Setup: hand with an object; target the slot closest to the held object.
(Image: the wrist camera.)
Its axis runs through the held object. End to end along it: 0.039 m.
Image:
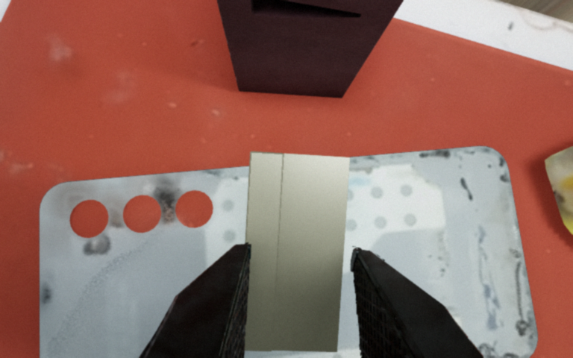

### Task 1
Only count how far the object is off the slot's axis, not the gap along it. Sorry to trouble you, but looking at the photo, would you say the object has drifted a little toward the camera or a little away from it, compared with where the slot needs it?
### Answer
toward

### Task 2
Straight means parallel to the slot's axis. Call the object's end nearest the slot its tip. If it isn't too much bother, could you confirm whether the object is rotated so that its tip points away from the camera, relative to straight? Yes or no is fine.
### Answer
No
